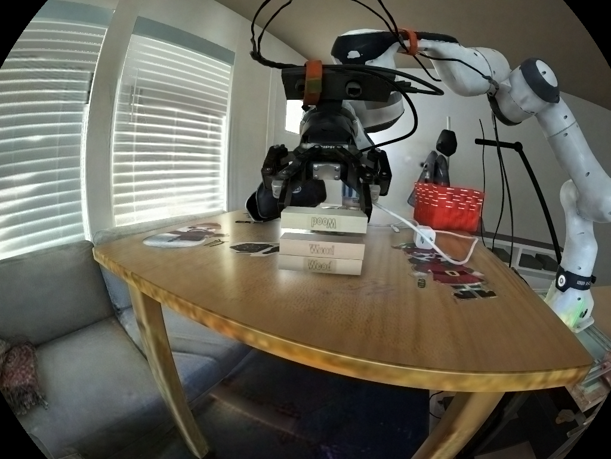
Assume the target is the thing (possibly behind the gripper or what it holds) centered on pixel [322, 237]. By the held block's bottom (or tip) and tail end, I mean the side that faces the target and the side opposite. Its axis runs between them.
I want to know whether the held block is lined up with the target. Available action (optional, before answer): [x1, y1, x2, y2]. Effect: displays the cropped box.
[220, 130, 390, 300]
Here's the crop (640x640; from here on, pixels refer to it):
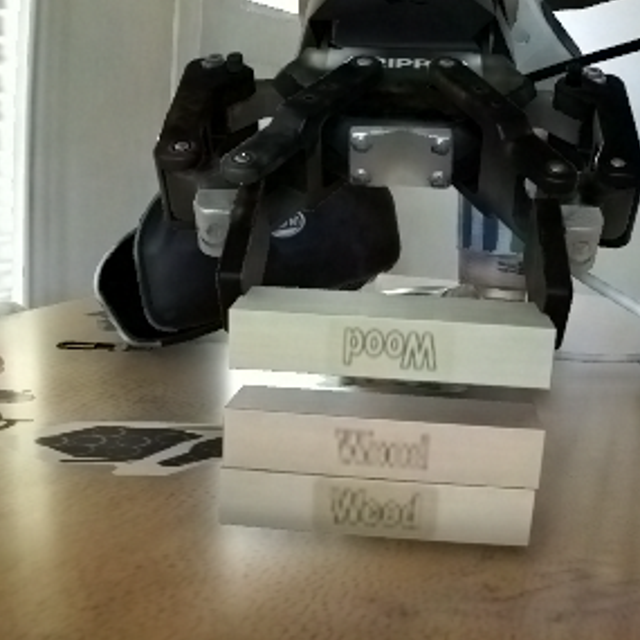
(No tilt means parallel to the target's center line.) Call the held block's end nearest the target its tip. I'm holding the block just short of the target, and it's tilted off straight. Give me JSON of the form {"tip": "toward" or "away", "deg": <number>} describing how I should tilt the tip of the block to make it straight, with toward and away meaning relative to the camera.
{"tip": "toward", "deg": 5}
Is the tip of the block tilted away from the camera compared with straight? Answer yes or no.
yes
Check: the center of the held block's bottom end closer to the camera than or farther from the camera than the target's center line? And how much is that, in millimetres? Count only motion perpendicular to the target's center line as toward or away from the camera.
Farther, 2.3 mm
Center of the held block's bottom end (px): x=390, y=363
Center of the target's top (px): x=386, y=405
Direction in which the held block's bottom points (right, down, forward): [-0.03, 0.95, 0.31]
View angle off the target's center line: 75°
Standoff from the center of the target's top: 10.0 mm
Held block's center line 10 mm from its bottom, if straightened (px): x=392, y=322
